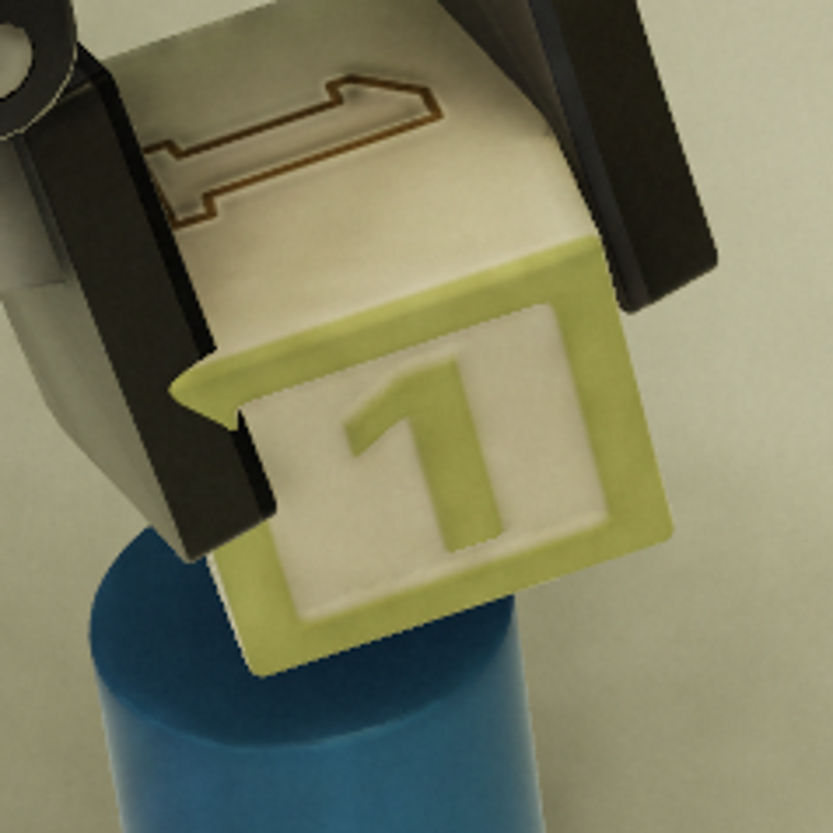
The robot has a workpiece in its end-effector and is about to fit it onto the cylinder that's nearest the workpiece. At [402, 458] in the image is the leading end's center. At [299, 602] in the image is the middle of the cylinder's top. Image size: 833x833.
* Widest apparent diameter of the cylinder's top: 431 px
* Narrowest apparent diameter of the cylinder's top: 277 px
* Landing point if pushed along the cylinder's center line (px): [418, 574]

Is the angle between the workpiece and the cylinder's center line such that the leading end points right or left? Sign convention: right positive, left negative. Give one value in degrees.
5.8

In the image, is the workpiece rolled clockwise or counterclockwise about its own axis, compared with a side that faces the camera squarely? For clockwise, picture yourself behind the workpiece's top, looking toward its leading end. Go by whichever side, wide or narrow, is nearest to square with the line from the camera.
Counterclockwise

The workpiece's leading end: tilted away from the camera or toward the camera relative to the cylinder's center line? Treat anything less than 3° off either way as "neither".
Away

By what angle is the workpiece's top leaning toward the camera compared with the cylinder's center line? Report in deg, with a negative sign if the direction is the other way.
7.3

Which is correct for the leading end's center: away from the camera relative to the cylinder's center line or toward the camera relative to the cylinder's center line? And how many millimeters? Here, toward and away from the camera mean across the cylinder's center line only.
1 mm away

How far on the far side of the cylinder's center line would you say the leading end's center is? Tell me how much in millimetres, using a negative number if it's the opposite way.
1

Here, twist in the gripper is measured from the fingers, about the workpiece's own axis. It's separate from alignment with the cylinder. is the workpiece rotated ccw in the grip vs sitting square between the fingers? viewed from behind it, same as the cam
no

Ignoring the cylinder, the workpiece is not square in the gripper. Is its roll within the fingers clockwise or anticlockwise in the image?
Clockwise
